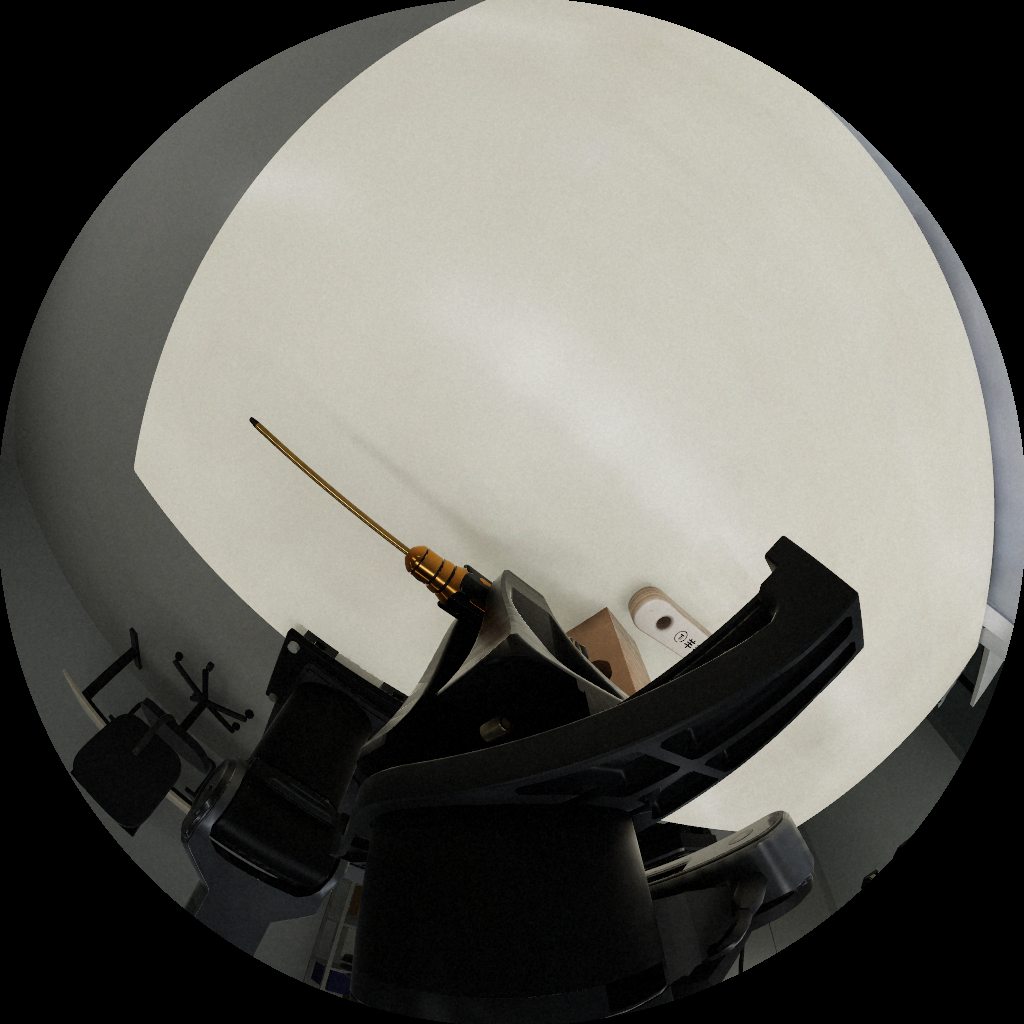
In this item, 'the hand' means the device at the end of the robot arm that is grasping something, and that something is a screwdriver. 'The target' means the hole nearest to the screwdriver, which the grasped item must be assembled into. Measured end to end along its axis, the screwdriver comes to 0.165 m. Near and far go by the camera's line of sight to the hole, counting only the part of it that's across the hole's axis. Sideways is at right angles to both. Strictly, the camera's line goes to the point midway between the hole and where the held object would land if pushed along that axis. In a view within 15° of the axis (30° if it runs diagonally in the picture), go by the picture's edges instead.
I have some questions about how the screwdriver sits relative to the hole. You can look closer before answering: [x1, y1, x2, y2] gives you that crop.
[420, 520, 720, 820]
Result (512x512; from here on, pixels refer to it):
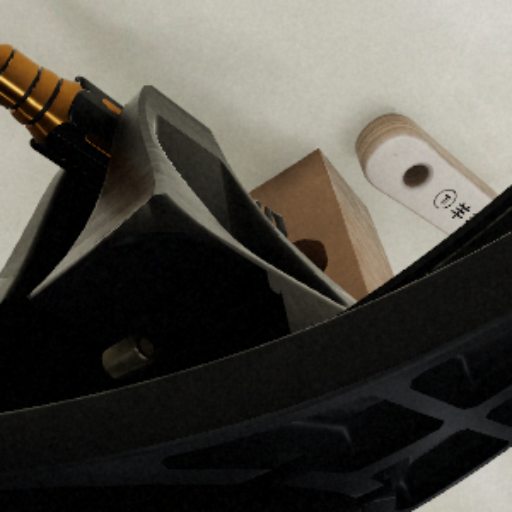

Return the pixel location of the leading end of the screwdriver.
(260, 247)

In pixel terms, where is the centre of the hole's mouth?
(293, 270)

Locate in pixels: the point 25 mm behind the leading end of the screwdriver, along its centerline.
(191, 203)

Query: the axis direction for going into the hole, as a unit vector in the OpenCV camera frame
[0.63, 0.75, 0.22]

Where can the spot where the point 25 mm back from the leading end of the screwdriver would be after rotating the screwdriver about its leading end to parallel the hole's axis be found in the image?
(203, 189)

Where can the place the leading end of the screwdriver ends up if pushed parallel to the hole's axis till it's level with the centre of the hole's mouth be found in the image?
(315, 300)

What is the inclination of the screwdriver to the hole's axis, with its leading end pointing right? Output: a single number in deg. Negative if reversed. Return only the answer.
10.1

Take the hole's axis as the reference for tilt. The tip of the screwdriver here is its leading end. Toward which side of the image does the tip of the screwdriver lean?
Right

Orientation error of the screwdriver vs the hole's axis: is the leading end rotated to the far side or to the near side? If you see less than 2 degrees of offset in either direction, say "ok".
ok

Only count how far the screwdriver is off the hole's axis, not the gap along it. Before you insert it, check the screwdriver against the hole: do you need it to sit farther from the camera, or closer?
Farther

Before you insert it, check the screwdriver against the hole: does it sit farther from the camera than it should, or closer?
Closer
